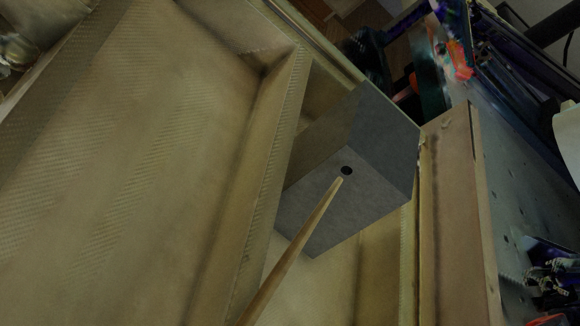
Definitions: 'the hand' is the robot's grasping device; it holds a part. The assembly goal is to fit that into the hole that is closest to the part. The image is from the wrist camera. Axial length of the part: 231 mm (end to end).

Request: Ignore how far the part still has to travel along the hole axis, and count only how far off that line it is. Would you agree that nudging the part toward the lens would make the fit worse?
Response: Yes

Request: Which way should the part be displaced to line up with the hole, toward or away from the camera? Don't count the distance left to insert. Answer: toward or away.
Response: away

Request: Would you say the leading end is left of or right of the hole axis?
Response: Left

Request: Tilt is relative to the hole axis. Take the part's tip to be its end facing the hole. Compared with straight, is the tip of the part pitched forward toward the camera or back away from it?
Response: The tip is pitched forward toward the camera.

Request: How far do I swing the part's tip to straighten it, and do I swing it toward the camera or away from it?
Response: 4°, away from the camera

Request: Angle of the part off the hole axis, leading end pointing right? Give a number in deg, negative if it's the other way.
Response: 12

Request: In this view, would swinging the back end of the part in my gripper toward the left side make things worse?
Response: Yes
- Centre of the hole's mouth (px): [346, 170]
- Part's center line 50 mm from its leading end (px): [286, 260]
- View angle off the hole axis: 40°
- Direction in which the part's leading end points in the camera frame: [0.46, -0.59, 0.67]
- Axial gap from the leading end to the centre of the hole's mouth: 11 mm
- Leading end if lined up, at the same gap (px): [342, 186]
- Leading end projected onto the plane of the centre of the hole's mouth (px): [344, 163]
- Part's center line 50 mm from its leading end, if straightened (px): [315, 265]
